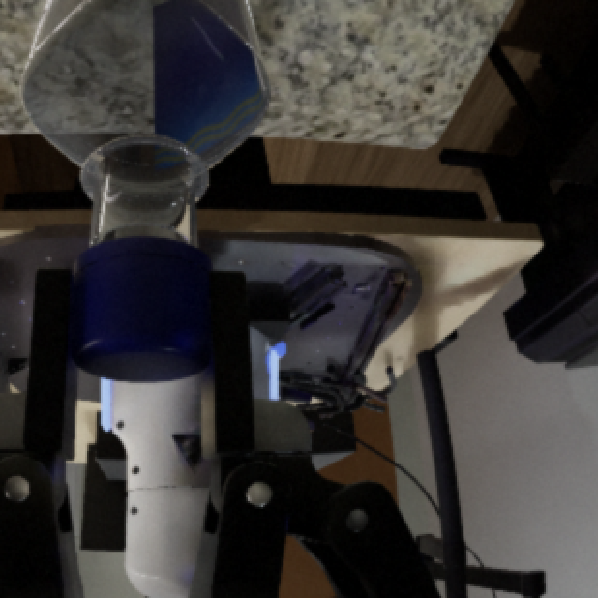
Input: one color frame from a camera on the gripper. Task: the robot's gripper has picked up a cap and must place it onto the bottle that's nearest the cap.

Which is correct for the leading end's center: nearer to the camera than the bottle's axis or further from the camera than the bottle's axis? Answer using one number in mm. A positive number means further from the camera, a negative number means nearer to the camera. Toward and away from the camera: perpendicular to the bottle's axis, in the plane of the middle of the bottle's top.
-3.4
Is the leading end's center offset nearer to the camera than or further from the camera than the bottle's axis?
nearer
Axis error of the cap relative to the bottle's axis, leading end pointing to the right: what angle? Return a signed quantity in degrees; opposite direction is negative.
-0.5
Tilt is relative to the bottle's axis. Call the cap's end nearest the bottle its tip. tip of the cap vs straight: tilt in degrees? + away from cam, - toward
-2.7°
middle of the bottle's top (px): x=143, y=251
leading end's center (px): x=143, y=270
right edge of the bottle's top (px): x=198, y=252
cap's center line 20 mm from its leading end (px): x=142, y=358
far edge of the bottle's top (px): x=143, y=277
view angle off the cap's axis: 63.7 degrees
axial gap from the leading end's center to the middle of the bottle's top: 6.8 mm
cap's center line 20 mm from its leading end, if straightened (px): x=142, y=356
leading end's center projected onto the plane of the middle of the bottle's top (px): x=143, y=243
